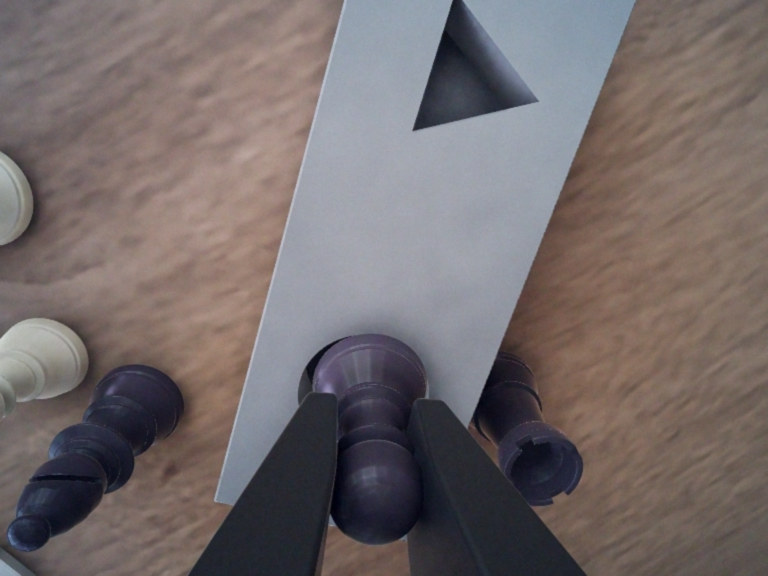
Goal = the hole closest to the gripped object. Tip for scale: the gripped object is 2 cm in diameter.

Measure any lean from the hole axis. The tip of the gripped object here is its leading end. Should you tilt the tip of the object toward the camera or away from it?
away
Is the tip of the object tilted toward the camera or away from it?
toward
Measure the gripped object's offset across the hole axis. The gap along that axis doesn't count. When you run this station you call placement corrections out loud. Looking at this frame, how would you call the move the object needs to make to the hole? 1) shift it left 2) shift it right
1
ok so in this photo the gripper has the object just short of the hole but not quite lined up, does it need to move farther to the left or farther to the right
farther to the left
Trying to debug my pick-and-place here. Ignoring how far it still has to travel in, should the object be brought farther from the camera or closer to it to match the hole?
Farther
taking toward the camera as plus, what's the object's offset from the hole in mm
+3.8 mm
